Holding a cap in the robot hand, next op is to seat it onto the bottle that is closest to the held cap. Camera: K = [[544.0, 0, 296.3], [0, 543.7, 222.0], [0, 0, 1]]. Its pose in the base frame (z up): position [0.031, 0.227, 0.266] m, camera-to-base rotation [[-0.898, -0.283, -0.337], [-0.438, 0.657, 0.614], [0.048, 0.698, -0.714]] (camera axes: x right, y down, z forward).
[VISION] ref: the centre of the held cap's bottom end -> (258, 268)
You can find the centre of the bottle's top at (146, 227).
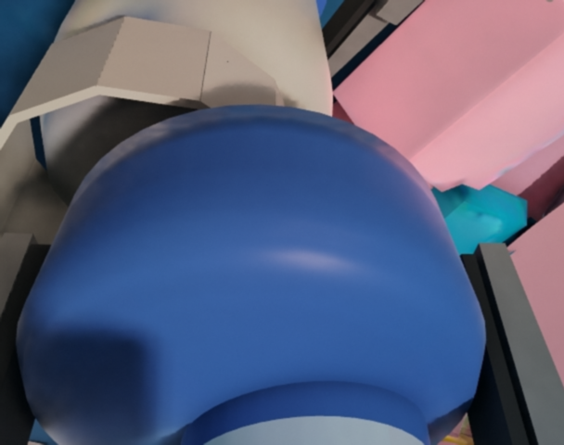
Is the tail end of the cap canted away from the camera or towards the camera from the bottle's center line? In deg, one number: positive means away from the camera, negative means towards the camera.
-2.4
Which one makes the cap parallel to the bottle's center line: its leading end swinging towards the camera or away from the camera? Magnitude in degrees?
Towards, 2.4°
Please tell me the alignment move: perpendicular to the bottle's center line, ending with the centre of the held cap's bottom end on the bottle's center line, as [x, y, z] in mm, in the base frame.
[17.7, 7.1, 0.0]
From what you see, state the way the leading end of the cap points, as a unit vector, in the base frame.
[-0.02, 0.04, -1.00]
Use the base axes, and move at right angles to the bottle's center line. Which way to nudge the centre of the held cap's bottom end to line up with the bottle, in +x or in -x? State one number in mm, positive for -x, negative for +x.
-17.7
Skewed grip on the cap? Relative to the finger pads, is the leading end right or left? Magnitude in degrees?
Left, 1.5°
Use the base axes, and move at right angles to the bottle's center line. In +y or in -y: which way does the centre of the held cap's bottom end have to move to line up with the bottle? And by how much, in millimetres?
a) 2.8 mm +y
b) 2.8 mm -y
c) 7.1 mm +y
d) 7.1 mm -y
c
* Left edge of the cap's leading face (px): (64, 249)
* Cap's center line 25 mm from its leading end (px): (257, 410)
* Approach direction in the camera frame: [-0.05, -0.70, 0.71]
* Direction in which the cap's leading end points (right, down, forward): [-0.05, -0.67, 0.74]
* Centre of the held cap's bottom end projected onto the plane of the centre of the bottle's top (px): (258, 229)
